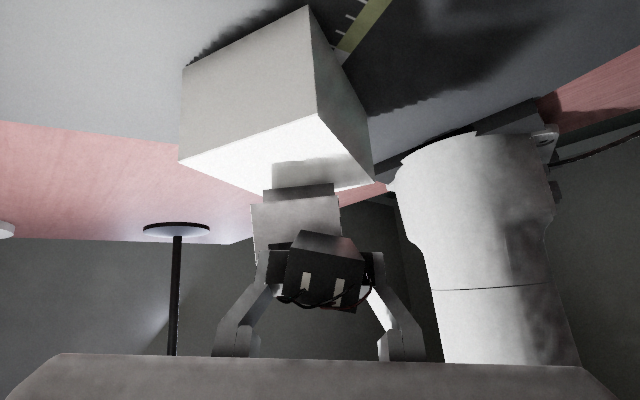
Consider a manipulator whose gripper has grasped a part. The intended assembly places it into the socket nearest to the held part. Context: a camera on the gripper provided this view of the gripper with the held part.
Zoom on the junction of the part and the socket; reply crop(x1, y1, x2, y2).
crop(220, 150, 380, 310)
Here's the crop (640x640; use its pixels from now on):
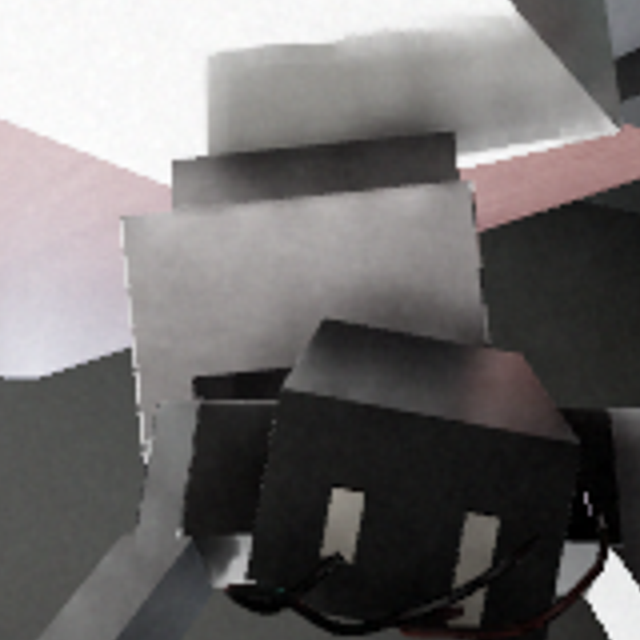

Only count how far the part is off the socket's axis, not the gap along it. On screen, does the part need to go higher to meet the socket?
No

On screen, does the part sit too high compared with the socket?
Yes

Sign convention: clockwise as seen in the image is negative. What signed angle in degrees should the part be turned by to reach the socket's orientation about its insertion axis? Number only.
16

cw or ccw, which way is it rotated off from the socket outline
cw

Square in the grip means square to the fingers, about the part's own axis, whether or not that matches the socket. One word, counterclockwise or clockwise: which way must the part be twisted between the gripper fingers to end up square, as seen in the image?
counterclockwise

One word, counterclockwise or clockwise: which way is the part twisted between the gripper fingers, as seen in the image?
clockwise
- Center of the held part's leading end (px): (410, 401)
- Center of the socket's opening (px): (313, 447)
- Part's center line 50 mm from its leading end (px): (412, 501)
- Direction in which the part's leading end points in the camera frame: [0.01, -0.02, 1.00]

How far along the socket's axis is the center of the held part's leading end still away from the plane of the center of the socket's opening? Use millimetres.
Can't tell exactly from nearly end-on: about 0 to 14 mm. A look from the side would help.
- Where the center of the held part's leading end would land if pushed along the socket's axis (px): (410, 395)
